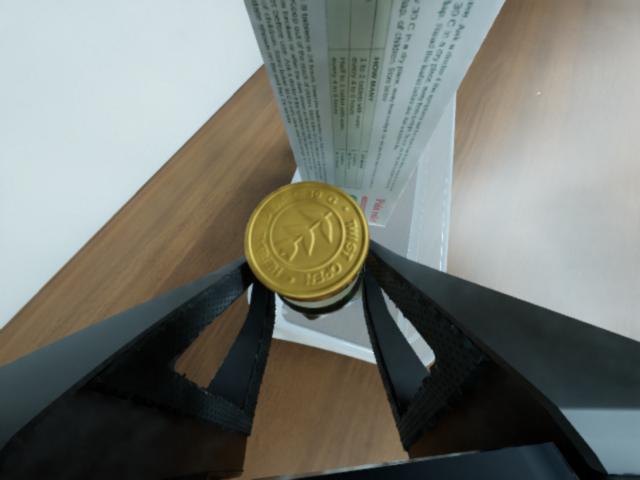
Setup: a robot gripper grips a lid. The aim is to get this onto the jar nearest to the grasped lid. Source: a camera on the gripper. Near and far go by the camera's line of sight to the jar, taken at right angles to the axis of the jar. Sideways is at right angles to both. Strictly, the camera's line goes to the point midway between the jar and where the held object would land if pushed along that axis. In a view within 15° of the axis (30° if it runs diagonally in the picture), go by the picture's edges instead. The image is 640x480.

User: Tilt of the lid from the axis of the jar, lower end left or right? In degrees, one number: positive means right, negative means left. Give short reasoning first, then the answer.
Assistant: Lower end at (309, 243)
10 mm back along its center line: (305, 233)
If it were straight, that would be at (304, 231)
The difference has a component of 0.6 px right
At about 3.23 px/mm, that's 0.6 / 3.23 = 0.2 mm
Its rear end leans asin(0.2 / 10) = 1° that way, so its lower end points left
Final answer: -1
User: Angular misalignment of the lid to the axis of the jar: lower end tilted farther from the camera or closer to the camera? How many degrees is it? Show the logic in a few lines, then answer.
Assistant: If it were straight, the lid would be seen about 23° from end-on
It's seen about 20° from end-on
Its rear end leans 23 - 20 = 3° closer to the camera, so its lower end points farther from the camera
Final answer: farther, 3°
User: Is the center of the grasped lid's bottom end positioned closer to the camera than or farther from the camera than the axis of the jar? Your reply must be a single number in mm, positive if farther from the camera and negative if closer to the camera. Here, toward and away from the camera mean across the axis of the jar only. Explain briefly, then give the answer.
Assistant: Lower end at (309, 243), jar at (313, 257)
Gap along the axis ≈ 5.0 mm
Pushed straight on, it lands at (311, 248)
Its miss has a component of 10.0 px farther from the camera
Scale that way ≈ 2.49 px/mm
Offset = 10.0 / 2.49 = 4.0 mm
Final answer: 4.0
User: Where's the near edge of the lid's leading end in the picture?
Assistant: (331, 297)
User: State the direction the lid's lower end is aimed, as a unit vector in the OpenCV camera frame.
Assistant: [0.06, 0.34, 0.94]
